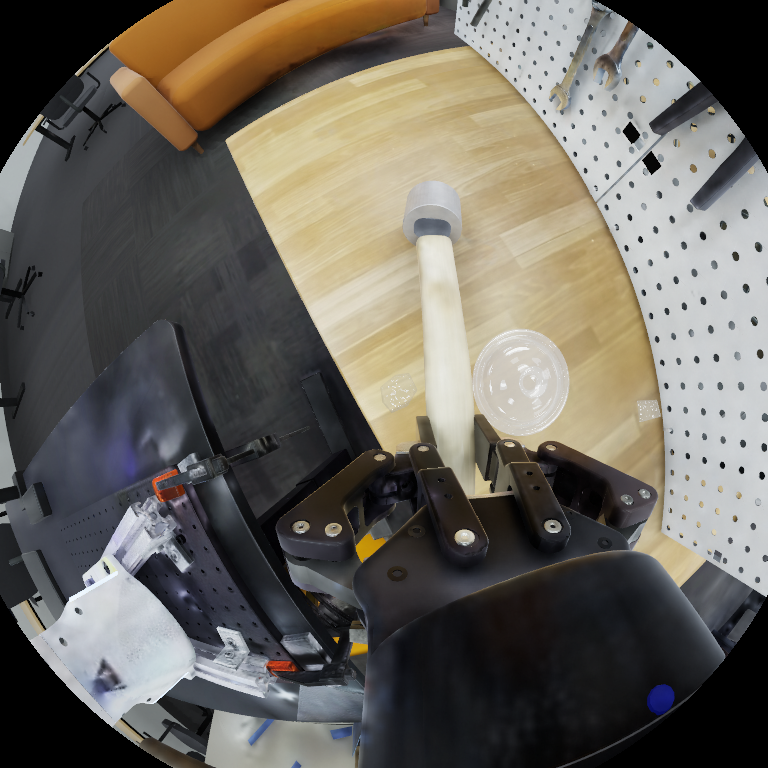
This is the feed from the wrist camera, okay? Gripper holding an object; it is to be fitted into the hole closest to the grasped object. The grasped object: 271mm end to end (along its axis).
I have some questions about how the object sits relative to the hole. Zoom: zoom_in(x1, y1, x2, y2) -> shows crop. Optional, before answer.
zoom_in(360, 170, 560, 370)
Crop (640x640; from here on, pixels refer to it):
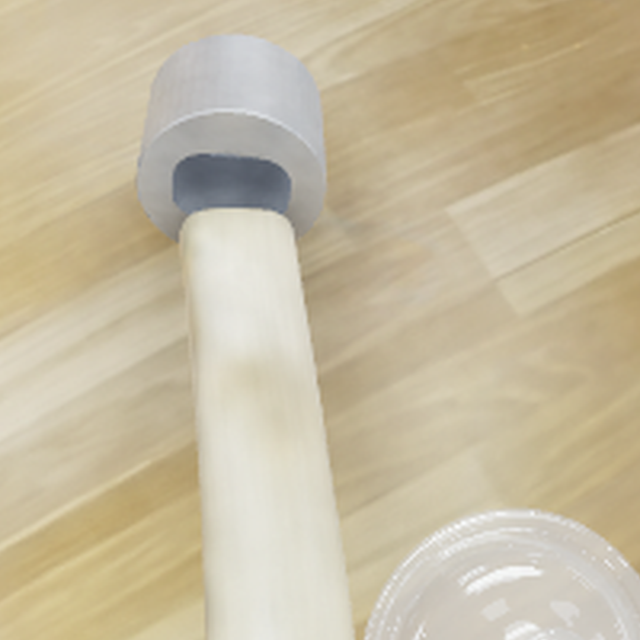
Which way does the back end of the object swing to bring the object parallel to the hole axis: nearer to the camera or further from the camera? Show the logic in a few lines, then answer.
If it were straight, the object would be seen about 39° from end-on
It's seen about 44° from end-on
Its back end leans 44 - 39 = 5° further from the camera, so its leading end points nearer to the camera
=> nearer
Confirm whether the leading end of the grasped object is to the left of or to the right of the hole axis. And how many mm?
1.5 mm right
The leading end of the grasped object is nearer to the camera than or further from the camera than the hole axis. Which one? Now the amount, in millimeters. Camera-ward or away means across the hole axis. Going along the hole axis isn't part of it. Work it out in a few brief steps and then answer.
Leading end at (235, 233), hole at (231, 189)
Gap along the axis ≈ 2.4 mm
Pushed straight in, it lands at (235, 227)
Its miss has a component of 38.2 px further from the camera
Scale that way ≈ 3.2 px/mm
Offset = 38.2 / 3.2 = 11.9 mm
=> 11.9 mm further
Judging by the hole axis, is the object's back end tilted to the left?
no
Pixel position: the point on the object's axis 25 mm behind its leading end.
(245, 308)
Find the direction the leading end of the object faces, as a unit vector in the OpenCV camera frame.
[0.00, -0.94, 0.33]
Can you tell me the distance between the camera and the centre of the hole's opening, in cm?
23.8 cm
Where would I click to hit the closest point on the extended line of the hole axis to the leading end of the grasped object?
(230, 194)
